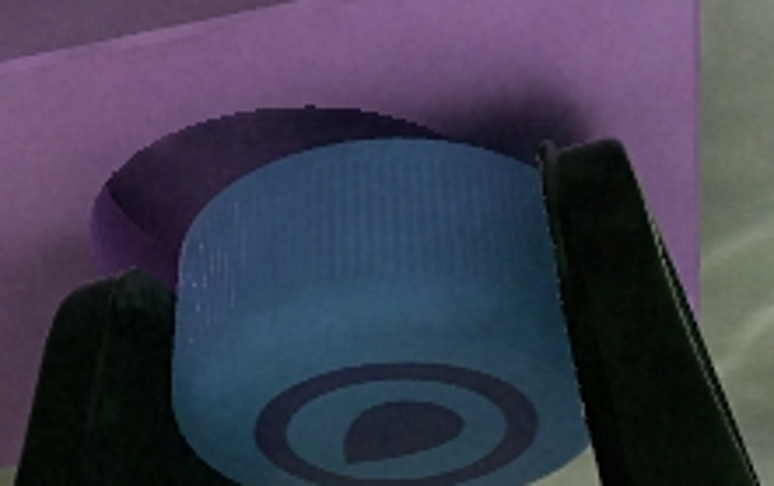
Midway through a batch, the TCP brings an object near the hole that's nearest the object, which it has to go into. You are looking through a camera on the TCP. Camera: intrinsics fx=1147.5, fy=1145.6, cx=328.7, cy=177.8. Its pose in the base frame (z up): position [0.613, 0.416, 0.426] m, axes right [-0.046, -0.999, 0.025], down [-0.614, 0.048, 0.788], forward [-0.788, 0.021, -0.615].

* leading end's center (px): (387, 273)
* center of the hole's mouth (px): (304, 247)
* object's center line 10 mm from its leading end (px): (393, 383)
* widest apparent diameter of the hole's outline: 428 px
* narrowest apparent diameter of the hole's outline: 246 px
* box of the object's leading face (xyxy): [181, 138, 594, 375]
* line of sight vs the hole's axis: 55.5°
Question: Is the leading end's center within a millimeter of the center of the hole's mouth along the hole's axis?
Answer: no
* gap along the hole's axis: 3 mm
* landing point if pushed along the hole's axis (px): (385, 241)
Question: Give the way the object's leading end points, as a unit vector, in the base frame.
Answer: [-0.02, -0.01, -1.00]
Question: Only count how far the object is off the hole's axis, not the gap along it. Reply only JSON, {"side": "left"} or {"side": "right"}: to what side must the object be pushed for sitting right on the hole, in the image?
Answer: {"side": "left"}
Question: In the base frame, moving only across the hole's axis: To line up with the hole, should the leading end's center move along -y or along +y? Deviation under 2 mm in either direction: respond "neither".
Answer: +y
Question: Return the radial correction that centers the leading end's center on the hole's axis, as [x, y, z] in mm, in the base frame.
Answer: [-0.3, 6.7, 0.0]
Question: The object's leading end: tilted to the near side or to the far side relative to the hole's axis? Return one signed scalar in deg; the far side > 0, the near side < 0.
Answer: 1.1
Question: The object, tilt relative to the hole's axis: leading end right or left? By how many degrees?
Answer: 0.6° right
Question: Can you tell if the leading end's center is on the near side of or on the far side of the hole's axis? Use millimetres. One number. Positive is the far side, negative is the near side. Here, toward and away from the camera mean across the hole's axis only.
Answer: 0
